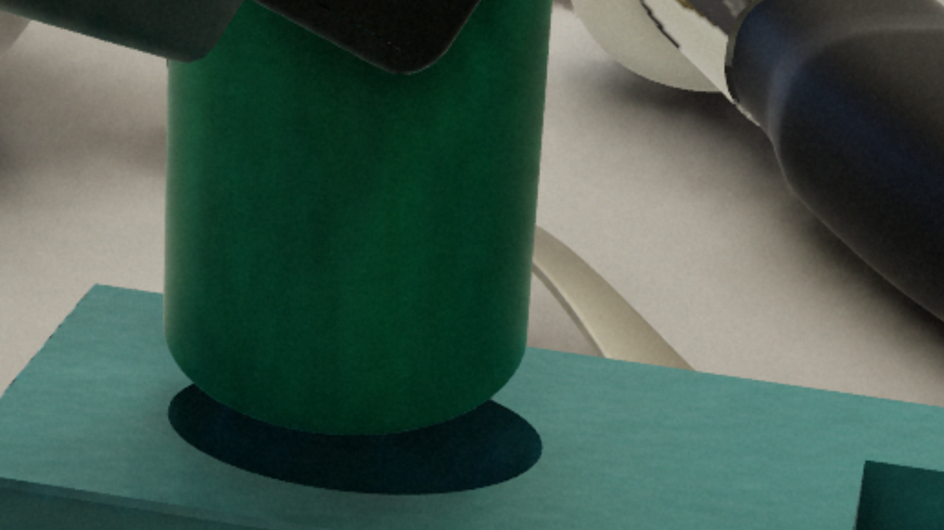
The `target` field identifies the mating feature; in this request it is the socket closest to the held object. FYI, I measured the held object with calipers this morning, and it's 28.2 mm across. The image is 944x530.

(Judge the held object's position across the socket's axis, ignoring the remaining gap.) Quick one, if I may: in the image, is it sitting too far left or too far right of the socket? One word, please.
left

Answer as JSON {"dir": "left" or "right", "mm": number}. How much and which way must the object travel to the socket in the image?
{"dir": "right", "mm": 1.5}

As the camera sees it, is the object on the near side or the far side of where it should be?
the far side

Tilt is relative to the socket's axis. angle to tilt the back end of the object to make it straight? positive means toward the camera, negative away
-16°

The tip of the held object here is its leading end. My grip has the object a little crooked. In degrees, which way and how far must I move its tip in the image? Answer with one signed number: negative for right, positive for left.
2°

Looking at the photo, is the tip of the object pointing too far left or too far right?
It's pointing too far right.

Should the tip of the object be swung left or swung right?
It should be swung left.
